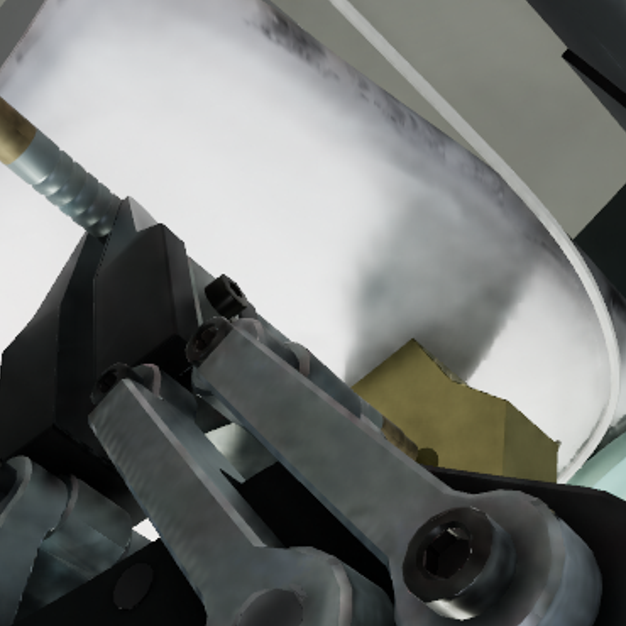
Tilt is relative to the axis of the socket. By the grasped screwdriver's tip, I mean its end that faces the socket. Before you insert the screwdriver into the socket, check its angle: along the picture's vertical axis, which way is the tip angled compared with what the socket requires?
Down

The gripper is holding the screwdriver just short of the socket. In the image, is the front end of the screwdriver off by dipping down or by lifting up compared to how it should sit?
down

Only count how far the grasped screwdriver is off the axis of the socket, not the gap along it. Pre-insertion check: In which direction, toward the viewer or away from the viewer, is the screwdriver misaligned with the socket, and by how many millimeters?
Toward the viewer, 3.3 mm
